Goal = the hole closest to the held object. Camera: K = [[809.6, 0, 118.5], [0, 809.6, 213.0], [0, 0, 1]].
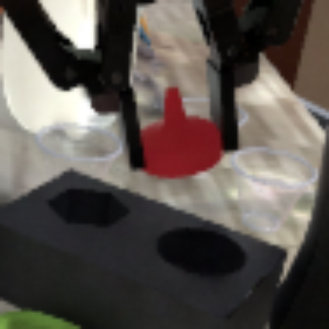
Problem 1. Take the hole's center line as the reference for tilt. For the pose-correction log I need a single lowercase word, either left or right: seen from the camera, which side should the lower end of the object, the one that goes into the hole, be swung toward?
left
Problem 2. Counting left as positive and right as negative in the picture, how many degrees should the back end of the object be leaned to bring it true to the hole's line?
-15°
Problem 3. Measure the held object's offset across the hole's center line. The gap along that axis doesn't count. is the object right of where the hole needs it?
no
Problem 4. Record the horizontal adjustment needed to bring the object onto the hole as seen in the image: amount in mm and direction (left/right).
17.5 mm right
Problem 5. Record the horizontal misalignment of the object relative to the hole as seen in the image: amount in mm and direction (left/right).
17.5 mm left
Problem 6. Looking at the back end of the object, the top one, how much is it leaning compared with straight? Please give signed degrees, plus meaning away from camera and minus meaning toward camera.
-5°
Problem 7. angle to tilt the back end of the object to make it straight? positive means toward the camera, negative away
-5°
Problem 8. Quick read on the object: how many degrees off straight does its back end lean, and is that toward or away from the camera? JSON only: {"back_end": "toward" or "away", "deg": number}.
{"back_end": "toward", "deg": 5}
